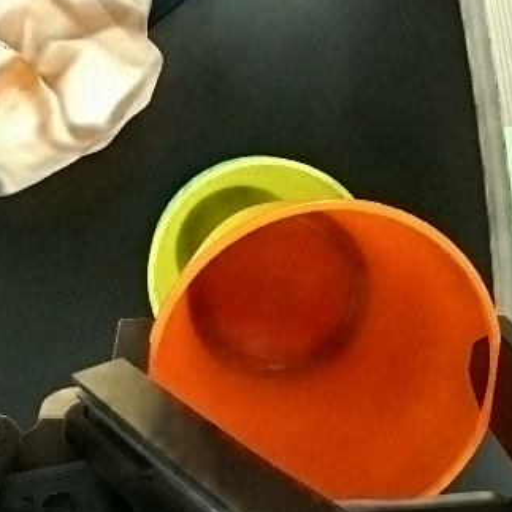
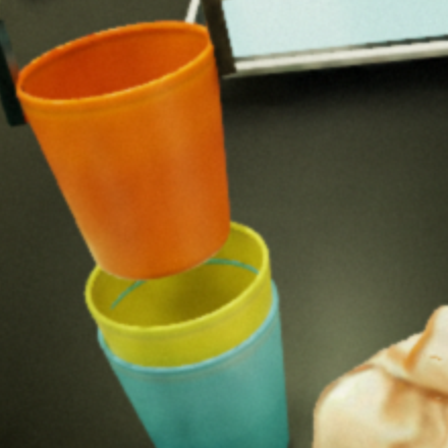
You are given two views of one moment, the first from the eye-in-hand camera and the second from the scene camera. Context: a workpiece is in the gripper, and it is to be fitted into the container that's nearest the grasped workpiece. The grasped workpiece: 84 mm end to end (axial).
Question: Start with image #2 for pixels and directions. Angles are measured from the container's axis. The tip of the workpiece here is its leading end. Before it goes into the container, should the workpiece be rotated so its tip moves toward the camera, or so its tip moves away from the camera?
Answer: It should be rotated so its tip moves away from the camera.
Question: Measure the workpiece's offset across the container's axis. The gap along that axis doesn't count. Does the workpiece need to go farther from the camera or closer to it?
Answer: Closer to the camera, by 3.0 mm.
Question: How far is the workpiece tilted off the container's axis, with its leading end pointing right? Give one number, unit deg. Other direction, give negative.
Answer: -1
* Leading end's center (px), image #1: x=277, y=290
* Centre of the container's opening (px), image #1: x=267, y=277
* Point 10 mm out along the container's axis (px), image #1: x=271, y=281
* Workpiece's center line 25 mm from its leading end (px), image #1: x=289, y=311
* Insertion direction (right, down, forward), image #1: [-0.05, -0.12, 0.99]
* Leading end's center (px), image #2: x=164, y=250
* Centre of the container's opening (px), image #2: x=175, y=271
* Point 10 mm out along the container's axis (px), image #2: x=170, y=251
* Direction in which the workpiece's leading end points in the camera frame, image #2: [0.20, 0.85, 0.48]
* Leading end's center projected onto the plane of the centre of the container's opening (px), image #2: x=170, y=268
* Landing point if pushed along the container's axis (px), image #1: x=273, y=286
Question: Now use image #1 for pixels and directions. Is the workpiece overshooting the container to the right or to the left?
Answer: right
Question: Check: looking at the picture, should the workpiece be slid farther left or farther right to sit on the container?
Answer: Farther left
